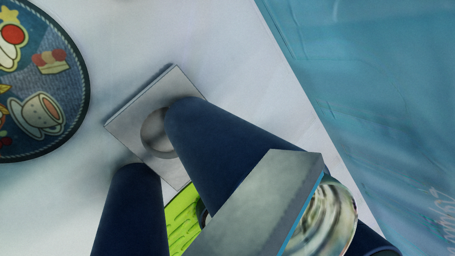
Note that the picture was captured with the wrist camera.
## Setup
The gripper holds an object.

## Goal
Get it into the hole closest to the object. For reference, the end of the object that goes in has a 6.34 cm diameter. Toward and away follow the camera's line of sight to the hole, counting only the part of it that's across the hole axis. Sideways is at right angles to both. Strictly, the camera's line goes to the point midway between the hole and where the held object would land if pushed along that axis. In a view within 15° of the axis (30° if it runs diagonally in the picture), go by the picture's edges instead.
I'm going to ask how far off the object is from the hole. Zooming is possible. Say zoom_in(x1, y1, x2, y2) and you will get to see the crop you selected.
zoom_in(100, 60, 260, 220)
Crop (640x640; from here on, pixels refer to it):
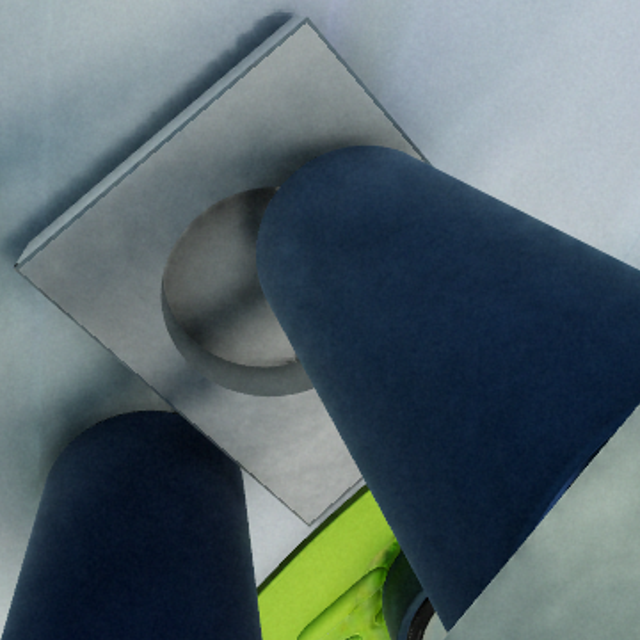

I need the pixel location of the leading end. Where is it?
[362, 249]

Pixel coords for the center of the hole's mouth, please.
[277, 294]

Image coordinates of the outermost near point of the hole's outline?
[227, 197]

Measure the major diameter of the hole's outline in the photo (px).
225 px

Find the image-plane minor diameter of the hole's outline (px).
208 px

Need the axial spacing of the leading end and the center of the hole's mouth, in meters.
0.0073 m

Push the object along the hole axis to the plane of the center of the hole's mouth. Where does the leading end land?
[358, 243]

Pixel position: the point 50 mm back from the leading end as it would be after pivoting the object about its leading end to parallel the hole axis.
[396, 298]

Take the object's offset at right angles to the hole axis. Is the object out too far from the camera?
No

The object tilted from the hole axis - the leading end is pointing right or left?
Left

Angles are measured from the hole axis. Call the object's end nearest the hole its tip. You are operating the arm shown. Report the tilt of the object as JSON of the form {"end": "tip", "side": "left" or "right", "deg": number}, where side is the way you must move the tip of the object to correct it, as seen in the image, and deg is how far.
{"end": "tip", "side": "right", "deg": 4}

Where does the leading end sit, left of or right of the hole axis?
Right

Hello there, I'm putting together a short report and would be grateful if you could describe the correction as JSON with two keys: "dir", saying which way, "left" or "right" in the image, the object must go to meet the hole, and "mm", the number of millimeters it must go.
{"dir": "left", "mm": 28.7}

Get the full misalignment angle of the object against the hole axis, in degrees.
4 degrees
